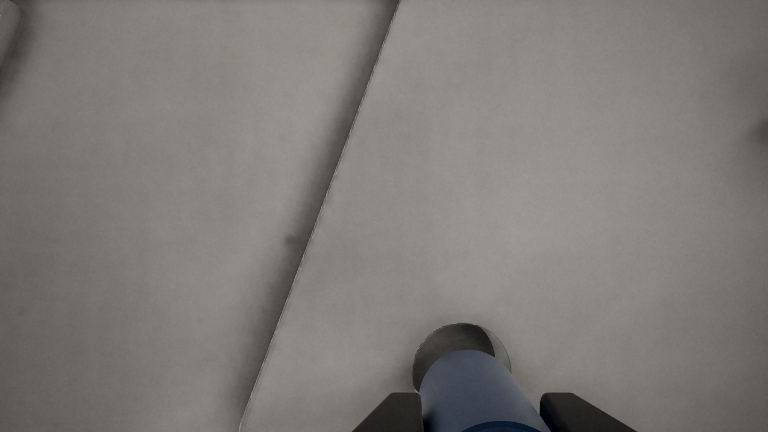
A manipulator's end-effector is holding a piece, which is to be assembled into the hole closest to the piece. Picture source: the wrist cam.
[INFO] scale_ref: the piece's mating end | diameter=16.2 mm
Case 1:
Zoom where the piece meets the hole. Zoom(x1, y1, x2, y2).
zoom(360, 252, 540, 432)
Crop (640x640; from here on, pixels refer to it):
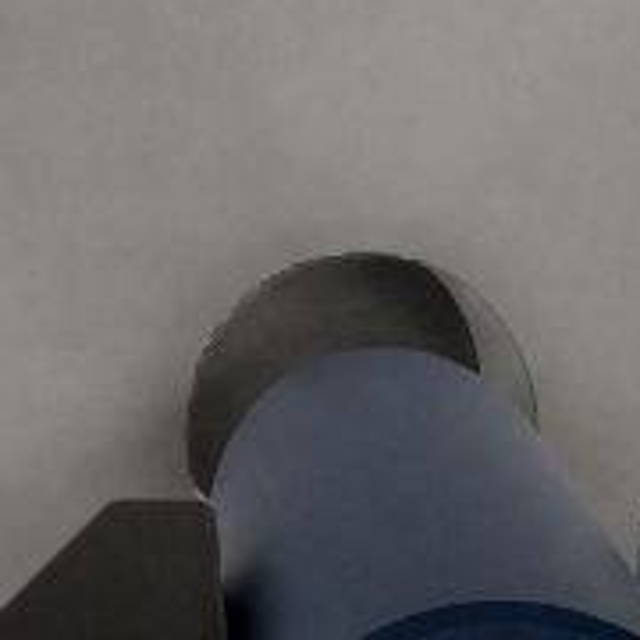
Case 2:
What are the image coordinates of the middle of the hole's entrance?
(362, 430)
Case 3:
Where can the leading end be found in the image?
(385, 521)
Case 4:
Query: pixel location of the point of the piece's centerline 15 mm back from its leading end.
(410, 596)
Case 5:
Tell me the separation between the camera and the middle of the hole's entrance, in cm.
13.8 cm
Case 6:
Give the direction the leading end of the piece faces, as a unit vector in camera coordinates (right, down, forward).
[0.04, 0.03, 1.00]
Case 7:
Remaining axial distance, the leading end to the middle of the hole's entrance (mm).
Hard to tell from nearly end-on: probably 0 to 11 mm. A side view would help.
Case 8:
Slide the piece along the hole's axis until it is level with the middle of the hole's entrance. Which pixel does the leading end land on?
(368, 501)
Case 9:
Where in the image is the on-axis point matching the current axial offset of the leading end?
(378, 447)
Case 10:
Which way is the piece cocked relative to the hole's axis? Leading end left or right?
right
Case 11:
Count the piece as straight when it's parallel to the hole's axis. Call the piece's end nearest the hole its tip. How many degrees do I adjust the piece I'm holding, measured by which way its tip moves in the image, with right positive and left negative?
-5.2°
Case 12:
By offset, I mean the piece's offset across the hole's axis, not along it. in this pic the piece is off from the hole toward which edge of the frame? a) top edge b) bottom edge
b
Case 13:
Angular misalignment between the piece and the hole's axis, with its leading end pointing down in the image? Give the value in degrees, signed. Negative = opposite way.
-0.7
